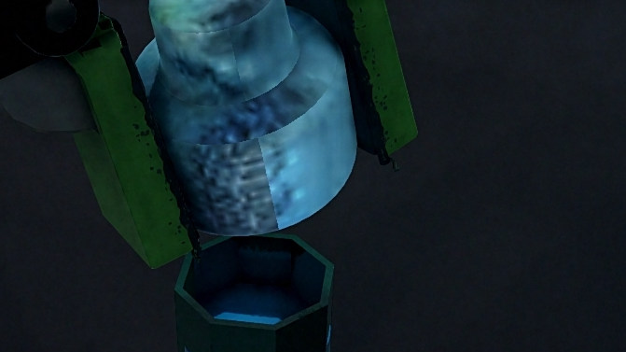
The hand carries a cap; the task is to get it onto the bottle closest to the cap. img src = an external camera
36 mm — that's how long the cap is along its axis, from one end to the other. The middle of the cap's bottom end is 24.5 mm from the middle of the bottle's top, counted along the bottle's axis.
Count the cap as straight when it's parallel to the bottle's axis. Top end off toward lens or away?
toward
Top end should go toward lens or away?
away
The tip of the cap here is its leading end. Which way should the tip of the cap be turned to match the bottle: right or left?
Left
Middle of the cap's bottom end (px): (252, 160)
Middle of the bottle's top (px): (254, 277)
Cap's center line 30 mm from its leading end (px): (219, 17)
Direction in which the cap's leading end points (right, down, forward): [0.22, 0.62, 0.75]
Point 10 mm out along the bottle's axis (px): (254, 232)
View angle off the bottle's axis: 51.1°
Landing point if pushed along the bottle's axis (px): (252, 275)
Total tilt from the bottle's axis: 15.5°
